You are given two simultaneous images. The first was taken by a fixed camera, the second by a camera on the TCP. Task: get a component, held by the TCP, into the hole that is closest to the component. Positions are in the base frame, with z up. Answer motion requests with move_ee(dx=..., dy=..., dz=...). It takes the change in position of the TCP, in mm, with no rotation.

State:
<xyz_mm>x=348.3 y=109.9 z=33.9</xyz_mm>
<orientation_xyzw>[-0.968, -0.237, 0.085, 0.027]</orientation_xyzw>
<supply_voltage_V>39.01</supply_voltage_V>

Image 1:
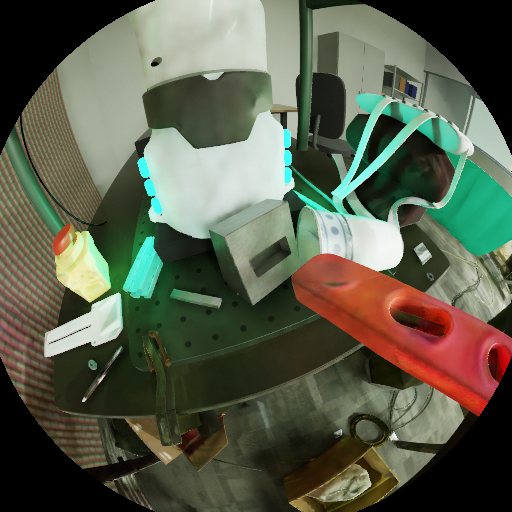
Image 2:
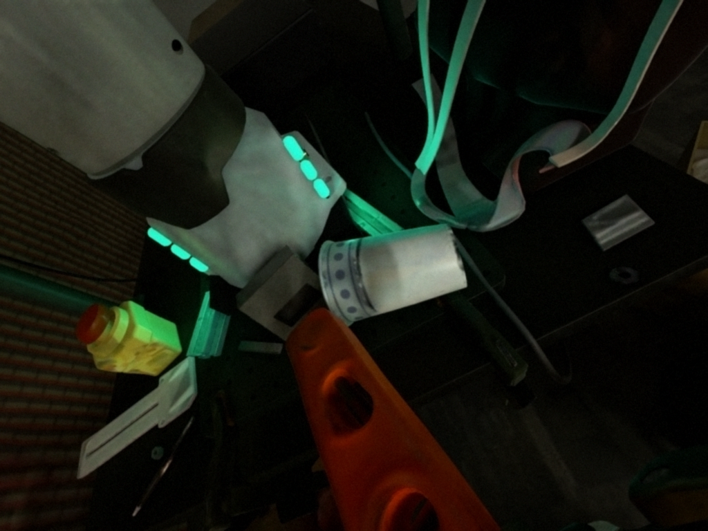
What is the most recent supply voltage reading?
39.01 V
